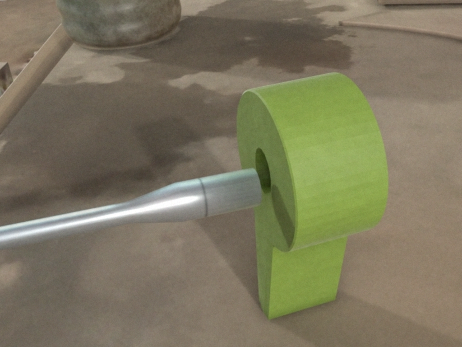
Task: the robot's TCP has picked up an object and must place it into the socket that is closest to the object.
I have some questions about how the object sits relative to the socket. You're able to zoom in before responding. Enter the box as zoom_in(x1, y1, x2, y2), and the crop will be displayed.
zoom_in(120, 80, 350, 310)
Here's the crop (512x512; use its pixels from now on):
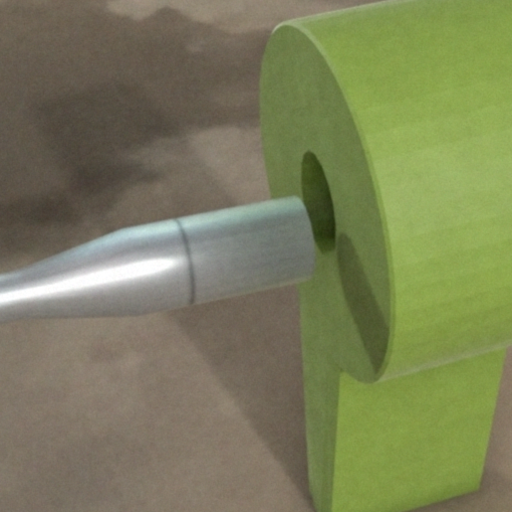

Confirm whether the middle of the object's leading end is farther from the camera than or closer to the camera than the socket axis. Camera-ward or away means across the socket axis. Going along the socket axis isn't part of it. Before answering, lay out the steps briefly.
Leading end at (302, 237), socket at (318, 204)
Gap along the axis ≈ 5.4 mm
Pushed straight in, it lands at (332, 230)
Its miss has a component of 7.9 px closer to the camera
Scale that way ≈ 1.65 px/mm
Offset = 7.9 / 1.65 = 4.8 mm
So: closer

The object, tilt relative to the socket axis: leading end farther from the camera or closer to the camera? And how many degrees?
farther, 1 degree

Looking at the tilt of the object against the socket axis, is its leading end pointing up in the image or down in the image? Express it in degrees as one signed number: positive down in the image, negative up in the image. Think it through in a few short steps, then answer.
Leading end at (302, 237)
50 mm back along its center line: (7, 304)
If it were straight, that would be at (8, 309)
The difference has a component of 5.2 px up in the image
At about 6.28 px/mm, that's 5.2 / 6.28 = 0.8 mm
Its tail end leans asin(0.8 / 50) = 1° that way, so its leading end points down in the image
So: 1
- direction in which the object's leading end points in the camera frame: [0.95, -0.21, 0.24]
